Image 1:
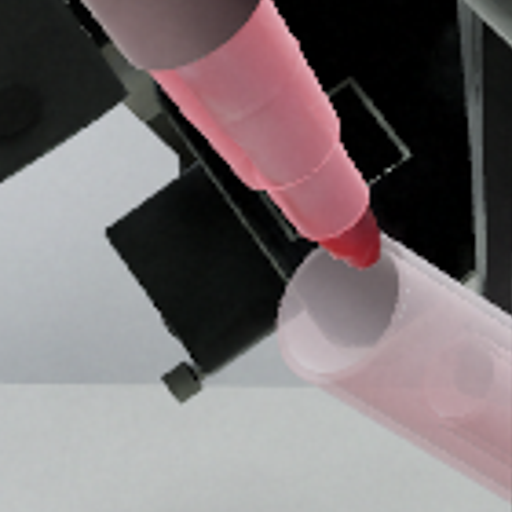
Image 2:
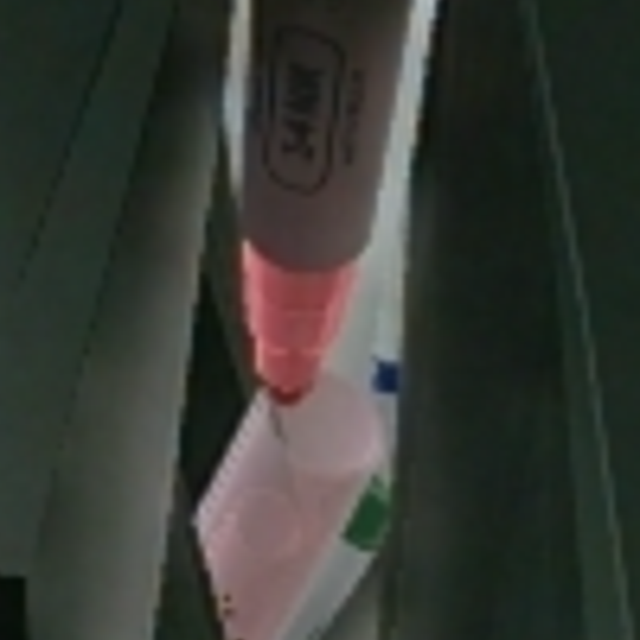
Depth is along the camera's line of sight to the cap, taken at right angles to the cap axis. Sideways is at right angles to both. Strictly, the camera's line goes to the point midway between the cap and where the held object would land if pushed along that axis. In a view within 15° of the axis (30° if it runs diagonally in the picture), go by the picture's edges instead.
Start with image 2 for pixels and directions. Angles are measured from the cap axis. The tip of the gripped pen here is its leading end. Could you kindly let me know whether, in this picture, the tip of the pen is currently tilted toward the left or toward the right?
The tip is tilted toward the right.
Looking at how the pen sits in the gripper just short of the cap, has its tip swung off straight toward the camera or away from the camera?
Its tip has swung 14.3° away from the camera.
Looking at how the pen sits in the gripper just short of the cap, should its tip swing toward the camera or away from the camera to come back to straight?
Its tip should swing 14.3° toward the camera.
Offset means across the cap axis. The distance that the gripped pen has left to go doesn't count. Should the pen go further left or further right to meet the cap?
right
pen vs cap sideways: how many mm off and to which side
4.0 mm, left
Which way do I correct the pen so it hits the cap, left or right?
right
